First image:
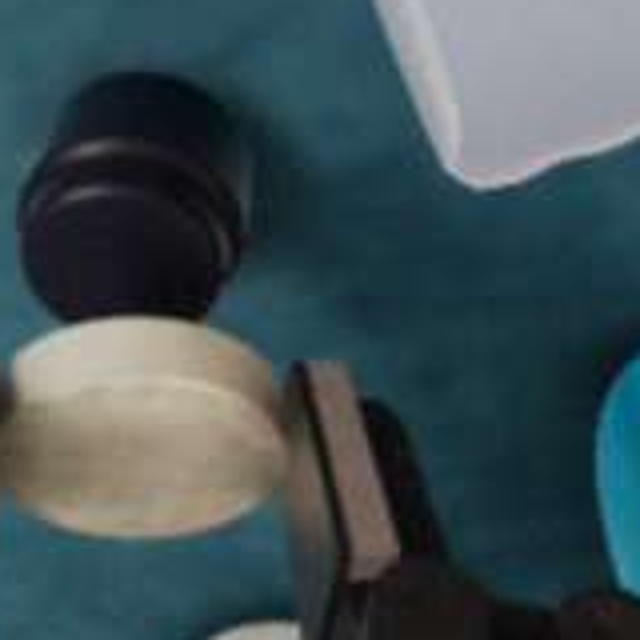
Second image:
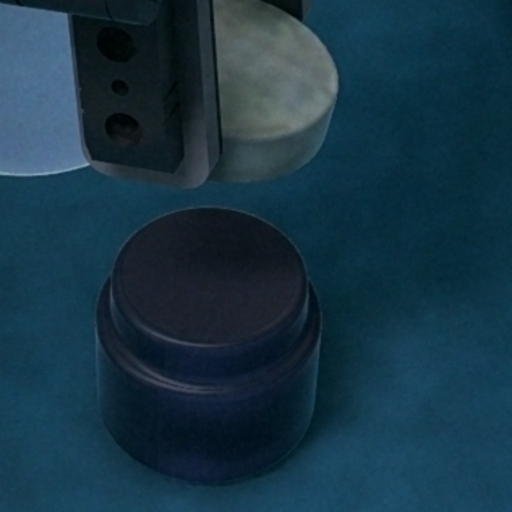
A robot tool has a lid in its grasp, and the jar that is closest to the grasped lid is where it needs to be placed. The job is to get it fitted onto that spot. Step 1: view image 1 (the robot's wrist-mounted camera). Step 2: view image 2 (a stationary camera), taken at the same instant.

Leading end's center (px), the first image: (137, 407)
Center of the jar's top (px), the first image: (119, 272)
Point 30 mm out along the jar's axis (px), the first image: (85, 403)
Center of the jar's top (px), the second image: (210, 274)
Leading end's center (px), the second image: (210, 106)
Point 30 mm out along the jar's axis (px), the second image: (213, 153)
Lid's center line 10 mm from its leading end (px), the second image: (222, 61)
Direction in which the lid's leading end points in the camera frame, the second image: [-0.22, 0.73, 0.65]
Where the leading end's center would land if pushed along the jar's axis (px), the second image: (206, 238)
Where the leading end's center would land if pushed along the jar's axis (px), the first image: (167, 261)

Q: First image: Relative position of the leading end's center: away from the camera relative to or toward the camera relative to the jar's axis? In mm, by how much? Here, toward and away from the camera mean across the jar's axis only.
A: Toward, 4.5 mm

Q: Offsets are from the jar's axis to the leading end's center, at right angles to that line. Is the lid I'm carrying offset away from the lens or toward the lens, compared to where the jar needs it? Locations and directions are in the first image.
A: It's offset toward the lens.

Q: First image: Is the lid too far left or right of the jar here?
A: right

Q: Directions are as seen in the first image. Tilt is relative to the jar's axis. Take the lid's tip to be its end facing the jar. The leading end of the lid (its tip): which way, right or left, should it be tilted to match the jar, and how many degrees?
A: Right, 10°

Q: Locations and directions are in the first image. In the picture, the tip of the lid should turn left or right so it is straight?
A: right

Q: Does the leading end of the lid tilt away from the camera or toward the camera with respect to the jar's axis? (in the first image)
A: Toward

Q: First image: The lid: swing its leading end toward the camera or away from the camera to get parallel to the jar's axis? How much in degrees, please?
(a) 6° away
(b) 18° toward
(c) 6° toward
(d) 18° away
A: a
